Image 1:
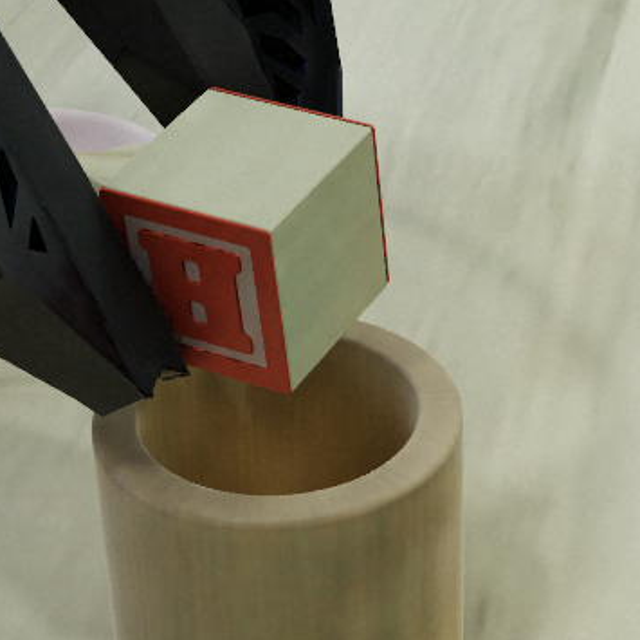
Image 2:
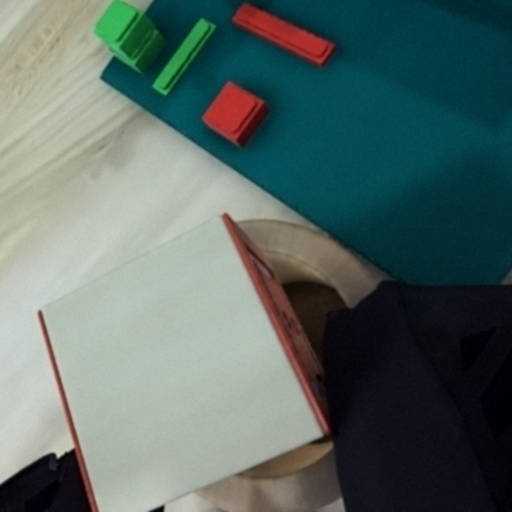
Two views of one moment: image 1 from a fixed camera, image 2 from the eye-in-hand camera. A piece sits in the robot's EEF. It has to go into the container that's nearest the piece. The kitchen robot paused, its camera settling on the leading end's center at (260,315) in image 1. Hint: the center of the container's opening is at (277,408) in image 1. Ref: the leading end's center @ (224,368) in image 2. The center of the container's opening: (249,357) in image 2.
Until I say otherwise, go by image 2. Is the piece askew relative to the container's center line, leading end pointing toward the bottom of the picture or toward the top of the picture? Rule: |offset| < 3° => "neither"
neither
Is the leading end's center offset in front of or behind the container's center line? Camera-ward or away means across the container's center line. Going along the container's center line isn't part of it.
in front
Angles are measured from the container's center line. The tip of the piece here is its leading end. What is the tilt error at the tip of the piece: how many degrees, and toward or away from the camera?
5° away from the camera
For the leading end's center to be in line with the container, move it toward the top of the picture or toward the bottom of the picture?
up
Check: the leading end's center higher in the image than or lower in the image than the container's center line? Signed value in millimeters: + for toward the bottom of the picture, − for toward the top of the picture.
2
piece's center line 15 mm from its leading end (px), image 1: (248,234)
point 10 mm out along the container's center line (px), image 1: (274,355)
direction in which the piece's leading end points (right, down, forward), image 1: [0.07, 0.78, 0.62]
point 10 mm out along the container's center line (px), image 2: (232,356)
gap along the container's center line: 17 mm
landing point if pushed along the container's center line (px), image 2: (253,367)
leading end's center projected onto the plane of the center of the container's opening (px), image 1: (265,404)
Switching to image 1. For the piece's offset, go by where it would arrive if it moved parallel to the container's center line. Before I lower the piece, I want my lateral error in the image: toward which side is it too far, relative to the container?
The left.
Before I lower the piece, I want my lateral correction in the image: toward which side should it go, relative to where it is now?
The right.
